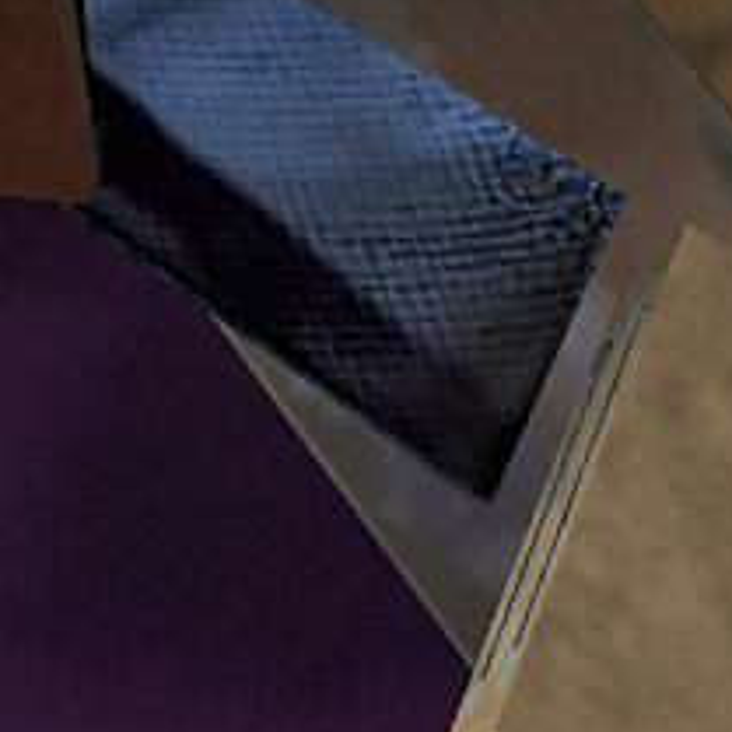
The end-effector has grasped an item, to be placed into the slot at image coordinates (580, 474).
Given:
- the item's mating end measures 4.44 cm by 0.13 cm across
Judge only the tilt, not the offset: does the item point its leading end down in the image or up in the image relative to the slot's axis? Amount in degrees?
4° down
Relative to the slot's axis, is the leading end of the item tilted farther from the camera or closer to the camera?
Farther
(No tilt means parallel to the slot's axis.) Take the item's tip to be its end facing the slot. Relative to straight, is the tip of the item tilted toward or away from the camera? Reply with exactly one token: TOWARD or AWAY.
AWAY
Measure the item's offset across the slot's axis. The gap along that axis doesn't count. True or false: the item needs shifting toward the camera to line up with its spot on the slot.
True
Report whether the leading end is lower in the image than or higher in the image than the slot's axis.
Higher
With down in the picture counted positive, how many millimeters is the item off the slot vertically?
-9.9 mm
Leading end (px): x=562, y=353
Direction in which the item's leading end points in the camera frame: [0.81, 0.53, 0.27]
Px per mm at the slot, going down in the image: 10.0
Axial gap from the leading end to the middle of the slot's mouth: 3.4 mm
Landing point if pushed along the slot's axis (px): x=590, y=369
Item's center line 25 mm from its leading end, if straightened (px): x=355, y=235
